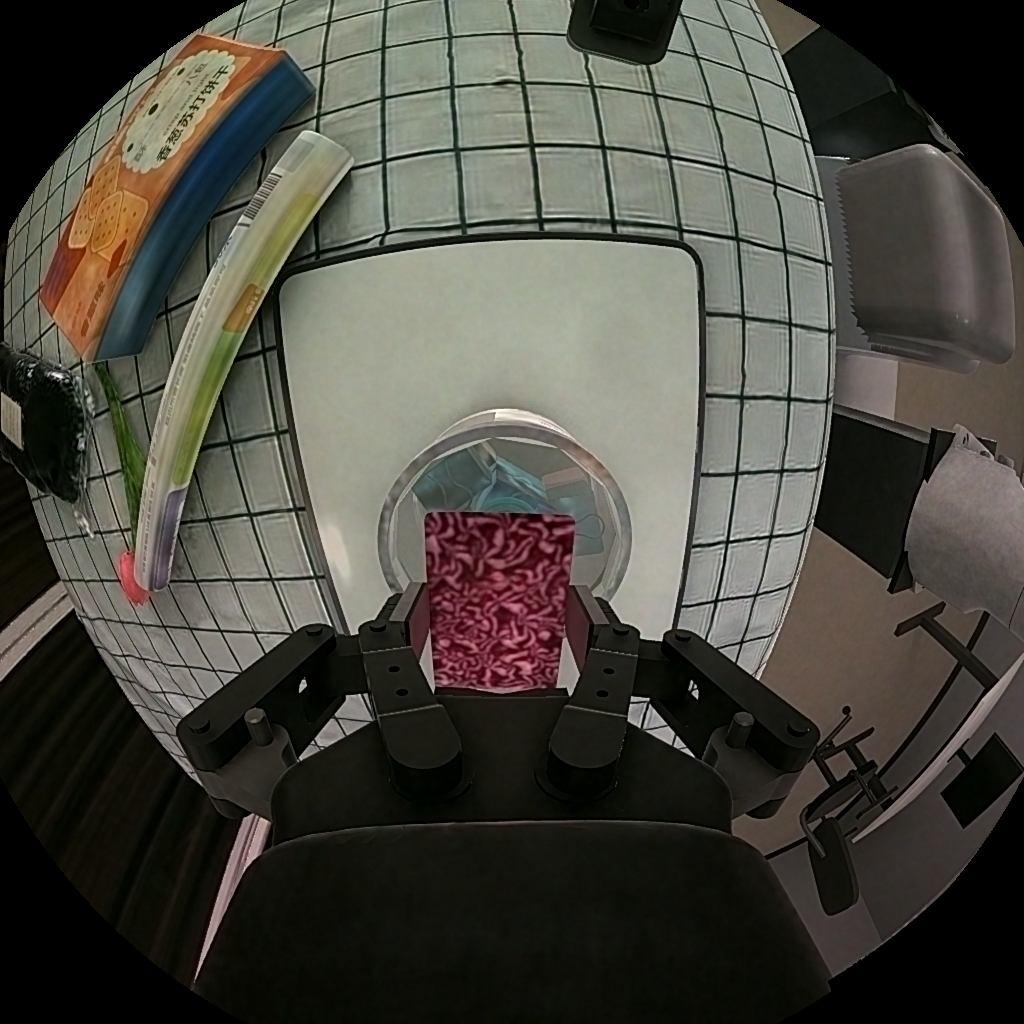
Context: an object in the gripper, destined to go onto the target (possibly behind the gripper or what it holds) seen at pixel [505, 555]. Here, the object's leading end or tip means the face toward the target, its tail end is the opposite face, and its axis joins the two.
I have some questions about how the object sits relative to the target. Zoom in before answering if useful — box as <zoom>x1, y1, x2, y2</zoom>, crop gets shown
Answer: <zoom>340, 330, 820, 810</zoom>
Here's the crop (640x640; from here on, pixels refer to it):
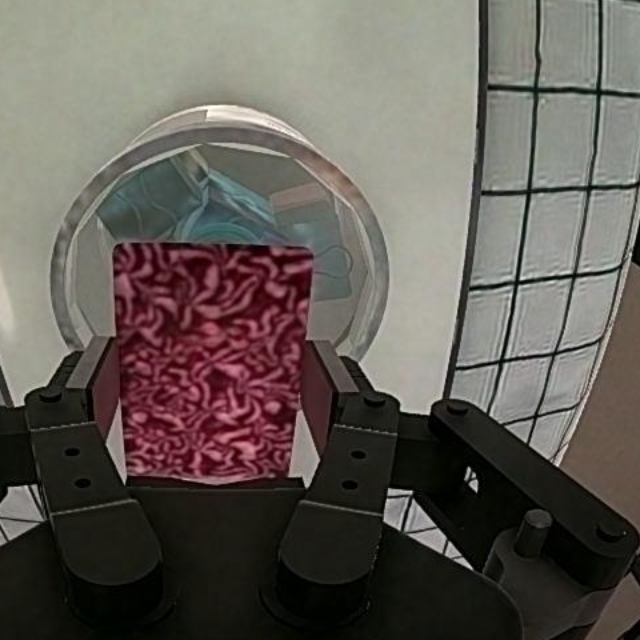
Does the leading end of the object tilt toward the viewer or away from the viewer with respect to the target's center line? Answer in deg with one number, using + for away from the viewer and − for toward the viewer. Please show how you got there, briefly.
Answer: Leading end at (208, 376)
10 mm back along its center line: (208, 394)
If it were straight, that would be at (208, 396)
The difference has a component of 2.1 px toward the viewer
At about 2.63 px/mm, that's 2.1 / 2.63 = 0.8 mm
Its tail end leans asin(0.8 / 10) = 5° that way, so its leading end points away from the viewer
So: 5
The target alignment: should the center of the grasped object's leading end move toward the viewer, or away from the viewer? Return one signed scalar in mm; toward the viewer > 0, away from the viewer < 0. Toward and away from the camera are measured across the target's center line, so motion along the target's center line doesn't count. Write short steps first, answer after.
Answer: Leading end at (208, 376), target at (221, 300)
Gap along the axis ≈ 4.4 mm
Pushed straight on, it lands at (207, 368)
Its miss has a component of 66.8 px away from the viewer
Scale that way ≈ 2.76 px/mm
Offset = 66.8 / 2.76 = 24.2 mm
So: 24.2
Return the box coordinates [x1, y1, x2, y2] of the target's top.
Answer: [52, 125, 389, 430]
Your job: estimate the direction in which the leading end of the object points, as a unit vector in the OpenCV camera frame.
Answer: [-0.04, -0.30, 0.95]
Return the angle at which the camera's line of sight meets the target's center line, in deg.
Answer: 29
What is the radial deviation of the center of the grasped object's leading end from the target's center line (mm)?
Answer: 24.6
